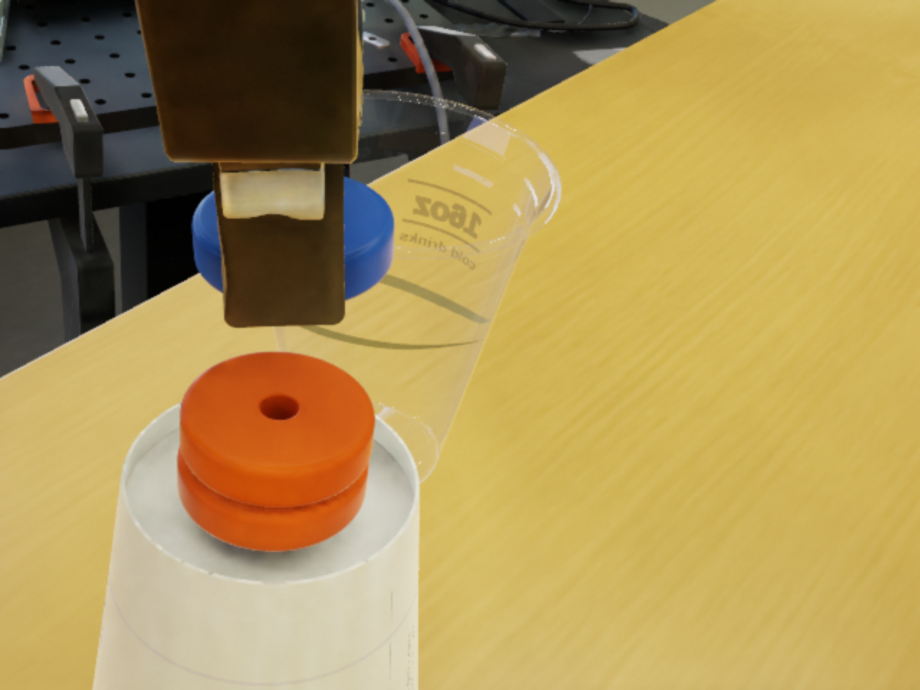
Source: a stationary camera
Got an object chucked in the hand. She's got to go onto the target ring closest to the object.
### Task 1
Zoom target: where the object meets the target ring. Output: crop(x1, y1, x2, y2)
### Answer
crop(130, 80, 560, 510)
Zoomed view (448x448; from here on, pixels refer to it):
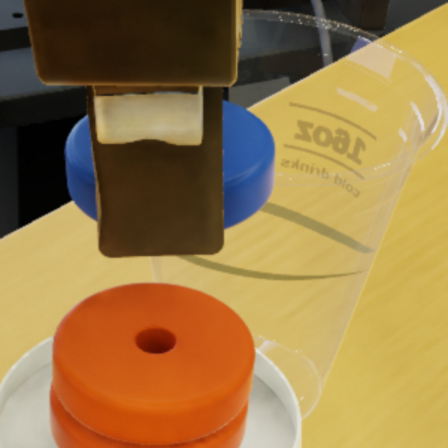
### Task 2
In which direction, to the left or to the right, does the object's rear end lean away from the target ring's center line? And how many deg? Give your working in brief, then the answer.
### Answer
Lower end at (172, 185)
10 mm back along its center line: (170, 137)
If it were straight, that would be at (175, 138)
The difference has a component of 4.6 px to the left
At about 5.64 px/mm, that's 4.6 / 5.64 = 0.8 mm
Its rear end leans asin(0.8 / 10) = 5° that way, so its lower end points to the right
Answer: 5° left
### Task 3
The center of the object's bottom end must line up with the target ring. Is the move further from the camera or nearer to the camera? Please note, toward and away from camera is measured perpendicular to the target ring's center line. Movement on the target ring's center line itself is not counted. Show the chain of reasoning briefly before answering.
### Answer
Lower end at (172, 185), target ring at (155, 339)
Gap along the axis ≈ 25.1 mm
Pushed straight on, it lands at (164, 294)
Its miss has a component of 45.1 px further from the camera
Scale that way ≈ 3.29 px/mm
Offset = 45.1 / 3.29 = 13.7 mm
Answer: Nearer
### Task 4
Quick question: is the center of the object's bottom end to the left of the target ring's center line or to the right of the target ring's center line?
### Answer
Right
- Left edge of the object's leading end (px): (68, 185)
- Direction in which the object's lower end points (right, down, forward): [-0.05, 0.82, 0.58]
